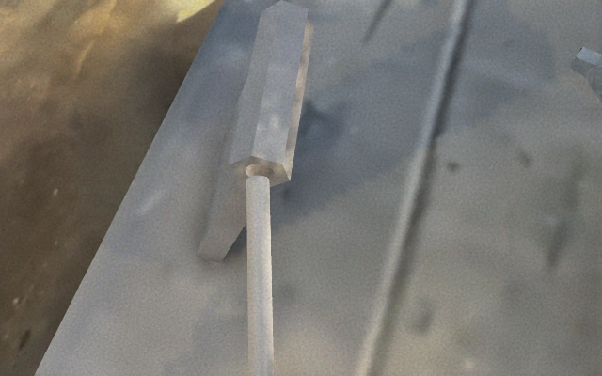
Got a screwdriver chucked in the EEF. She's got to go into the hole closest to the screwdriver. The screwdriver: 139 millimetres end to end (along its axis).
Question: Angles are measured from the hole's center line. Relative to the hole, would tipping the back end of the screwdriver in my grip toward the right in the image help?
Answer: No

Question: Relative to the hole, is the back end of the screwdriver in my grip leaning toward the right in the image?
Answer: Yes

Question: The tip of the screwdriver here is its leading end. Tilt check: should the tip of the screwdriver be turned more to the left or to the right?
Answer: right

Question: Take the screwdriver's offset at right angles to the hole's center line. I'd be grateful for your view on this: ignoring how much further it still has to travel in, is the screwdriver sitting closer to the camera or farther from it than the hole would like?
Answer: closer

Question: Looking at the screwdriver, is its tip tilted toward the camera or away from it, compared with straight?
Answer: toward

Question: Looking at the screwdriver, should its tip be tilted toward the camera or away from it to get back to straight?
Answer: away
